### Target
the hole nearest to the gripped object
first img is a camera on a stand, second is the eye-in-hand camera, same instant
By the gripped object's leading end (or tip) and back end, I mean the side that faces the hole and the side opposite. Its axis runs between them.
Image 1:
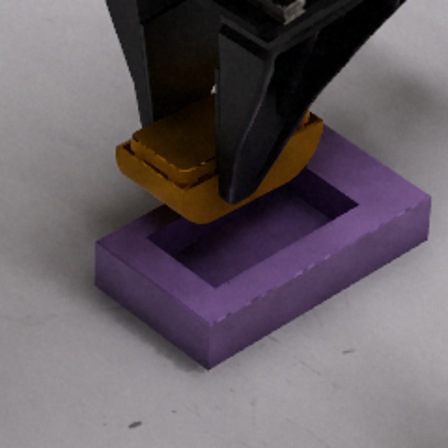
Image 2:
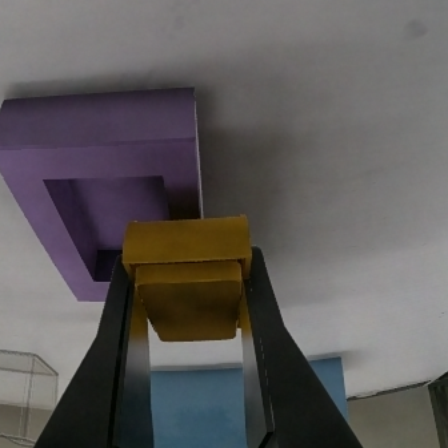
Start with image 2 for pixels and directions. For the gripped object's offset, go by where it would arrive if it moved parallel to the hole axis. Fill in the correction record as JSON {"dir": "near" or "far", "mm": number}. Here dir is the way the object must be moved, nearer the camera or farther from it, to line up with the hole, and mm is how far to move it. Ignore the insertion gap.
{"dir": "near", "mm": 1}

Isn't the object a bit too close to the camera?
No

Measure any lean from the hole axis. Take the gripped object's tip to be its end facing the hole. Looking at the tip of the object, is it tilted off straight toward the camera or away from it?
Toward

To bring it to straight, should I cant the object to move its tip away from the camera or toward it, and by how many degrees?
Tip away from the camera, 3°

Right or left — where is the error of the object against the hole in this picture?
Right

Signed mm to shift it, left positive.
23 mm

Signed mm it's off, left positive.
-23 mm
